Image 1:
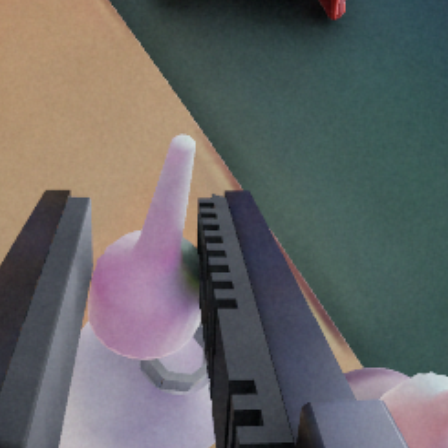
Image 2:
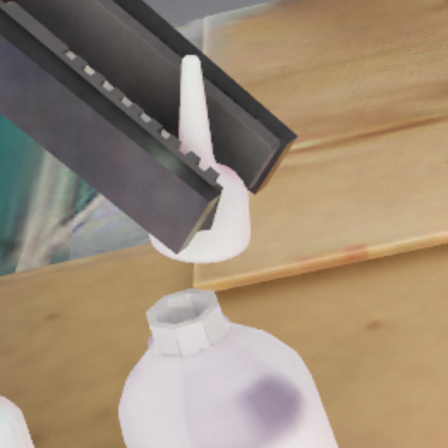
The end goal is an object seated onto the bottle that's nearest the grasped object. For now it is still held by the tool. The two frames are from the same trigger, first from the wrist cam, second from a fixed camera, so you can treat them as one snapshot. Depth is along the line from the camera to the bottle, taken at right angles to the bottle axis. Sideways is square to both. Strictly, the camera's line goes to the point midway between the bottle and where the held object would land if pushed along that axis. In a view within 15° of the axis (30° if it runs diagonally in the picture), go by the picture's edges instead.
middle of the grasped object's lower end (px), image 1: (142, 314)
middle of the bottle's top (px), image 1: (182, 345)
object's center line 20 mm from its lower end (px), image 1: (161, 226)
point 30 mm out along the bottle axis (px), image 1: (221, 272)
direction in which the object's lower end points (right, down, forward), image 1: [-0.14, 0.66, 0.74]
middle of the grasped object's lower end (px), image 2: (200, 240)
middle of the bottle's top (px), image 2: (182, 307)
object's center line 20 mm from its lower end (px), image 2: (196, 137)
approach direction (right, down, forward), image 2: [0.24, 0.87, 0.43]
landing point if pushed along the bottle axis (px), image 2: (213, 285)
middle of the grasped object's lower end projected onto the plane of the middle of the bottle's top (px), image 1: (136, 333)
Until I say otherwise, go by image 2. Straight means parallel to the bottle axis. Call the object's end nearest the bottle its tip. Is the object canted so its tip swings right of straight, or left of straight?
Left
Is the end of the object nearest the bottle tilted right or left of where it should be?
left
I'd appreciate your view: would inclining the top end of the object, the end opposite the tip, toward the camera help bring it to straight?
No
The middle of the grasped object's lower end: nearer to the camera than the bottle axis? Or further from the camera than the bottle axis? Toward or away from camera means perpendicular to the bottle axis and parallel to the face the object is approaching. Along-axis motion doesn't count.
further
